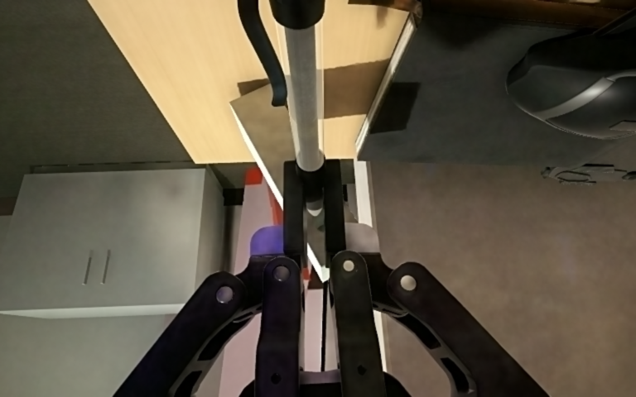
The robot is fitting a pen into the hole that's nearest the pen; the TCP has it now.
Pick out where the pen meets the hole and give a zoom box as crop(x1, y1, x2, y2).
crop(240, 140, 360, 260)
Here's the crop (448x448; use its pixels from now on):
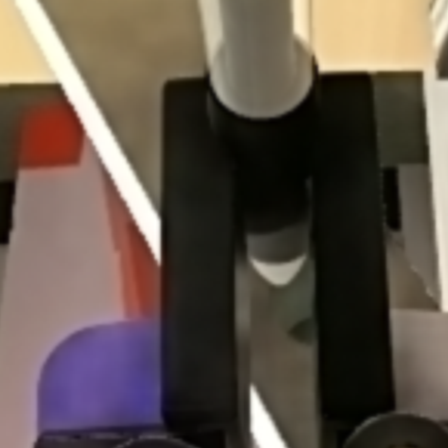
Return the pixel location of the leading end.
[279, 272]
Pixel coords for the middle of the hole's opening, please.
[323, 295]
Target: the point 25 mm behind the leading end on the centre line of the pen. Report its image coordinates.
[272, 198]
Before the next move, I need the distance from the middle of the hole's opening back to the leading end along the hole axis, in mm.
25.0
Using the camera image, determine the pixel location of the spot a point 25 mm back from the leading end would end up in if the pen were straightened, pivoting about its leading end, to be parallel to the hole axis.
[271, 198]
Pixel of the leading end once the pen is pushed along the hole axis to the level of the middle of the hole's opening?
[285, 329]
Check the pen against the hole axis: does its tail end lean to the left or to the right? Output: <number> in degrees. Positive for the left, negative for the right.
0
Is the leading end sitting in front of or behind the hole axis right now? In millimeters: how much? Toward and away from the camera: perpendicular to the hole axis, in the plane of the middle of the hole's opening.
4.9 mm in front
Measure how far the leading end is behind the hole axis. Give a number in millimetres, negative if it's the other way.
-4.9
